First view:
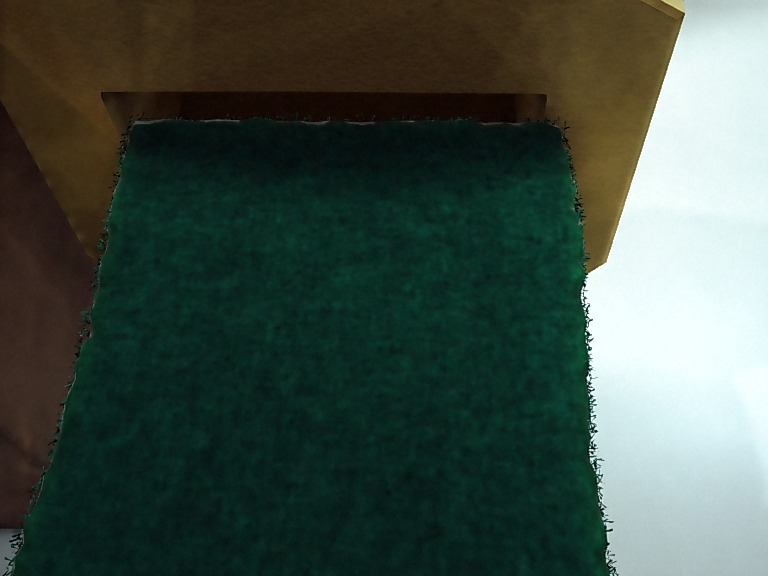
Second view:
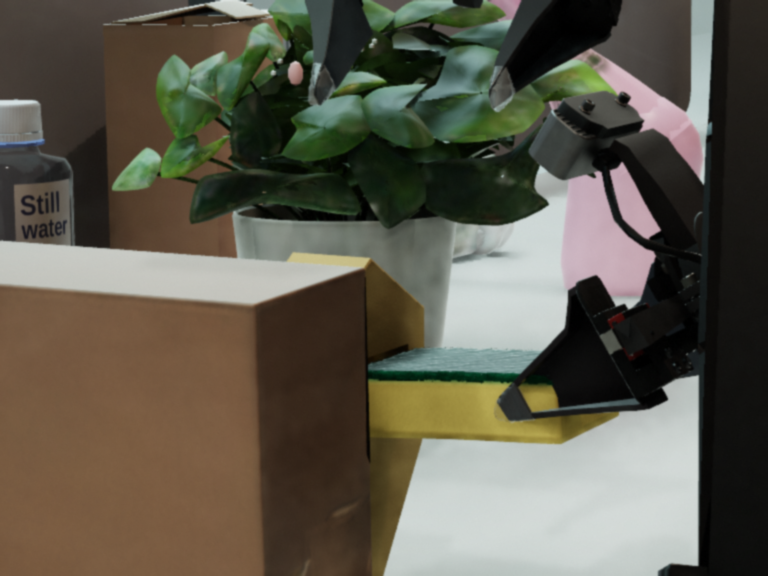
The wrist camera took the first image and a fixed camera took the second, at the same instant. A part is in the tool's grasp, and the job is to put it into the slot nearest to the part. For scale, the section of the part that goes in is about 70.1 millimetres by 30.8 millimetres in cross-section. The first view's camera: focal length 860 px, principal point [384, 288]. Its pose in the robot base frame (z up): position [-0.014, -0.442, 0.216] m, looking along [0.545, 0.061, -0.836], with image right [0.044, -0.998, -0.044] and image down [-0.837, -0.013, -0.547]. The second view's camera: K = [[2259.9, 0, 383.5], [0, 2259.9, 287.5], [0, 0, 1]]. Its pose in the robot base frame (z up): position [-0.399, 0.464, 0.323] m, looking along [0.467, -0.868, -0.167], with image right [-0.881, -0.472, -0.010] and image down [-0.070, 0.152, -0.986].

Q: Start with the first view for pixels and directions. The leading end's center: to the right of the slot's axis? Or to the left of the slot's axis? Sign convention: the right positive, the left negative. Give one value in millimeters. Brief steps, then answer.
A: Leading end at [350, 176], slot at [328, 159]
Gap along the axis ≈ 3.7 mm
Pushed straight in, it lands at [351, 159]
Its miss has a component of 22.6 px to the right
Scale that way ≈ 5.8 px/mm
Offset = 22.6 / 5.8 = 3.9 mm
Answer: 3.9
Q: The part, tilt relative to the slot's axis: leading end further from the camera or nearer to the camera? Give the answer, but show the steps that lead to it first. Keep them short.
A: If it were straight, the part would be seen about 50° from end-on
It's seen about 46° from end-on
Its rear end leans 50 - 46 = 4° nearer to the camera, so its leading end points further from the camera
Answer: further
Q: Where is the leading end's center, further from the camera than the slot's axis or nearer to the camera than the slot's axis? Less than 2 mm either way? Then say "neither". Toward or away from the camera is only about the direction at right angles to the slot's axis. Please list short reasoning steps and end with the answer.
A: The first view: leading end at [350, 176], slot at [328, 159]
The second view: leading end at [383, 389], slot at [372, 390]
Let g be the gap along the axis, d the offset away from the first view's camera, and s the offset to the right in the first view
s ≈ 3.9 mm
In the first view it looks 2.4 mm out along the axis: 0.75 g + 0.66 d - 0.01 s = 2.4
In the second view it looks -0.9 mm across the axis (down is positive): 1.0 d - 0.09 s = -0.9
Solving: g = 3.7 mm, d = -0.5 mm
Answer: neither
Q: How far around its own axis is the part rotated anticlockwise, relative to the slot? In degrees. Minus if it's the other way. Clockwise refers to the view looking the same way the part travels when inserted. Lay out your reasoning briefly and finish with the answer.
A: Across its leading end, its midline runs from [150, 174] to [552, 178]
Matched to the slot, that would run from [151, 176] to [553, 176]
So it's rolled about 1° clockwise
Answer: -1
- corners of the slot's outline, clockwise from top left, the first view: [98, 90], [546, 92], [525, 218], [151, 213]
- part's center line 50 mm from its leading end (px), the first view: [330, 443]
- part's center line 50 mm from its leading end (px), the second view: [482, 392]
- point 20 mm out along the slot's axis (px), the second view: [411, 394]
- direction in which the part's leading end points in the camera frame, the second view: [-0.89, 0.00, 0.46]
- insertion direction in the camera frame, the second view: [-0.88, -0.07, 0.47]
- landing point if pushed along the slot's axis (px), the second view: [376, 388]
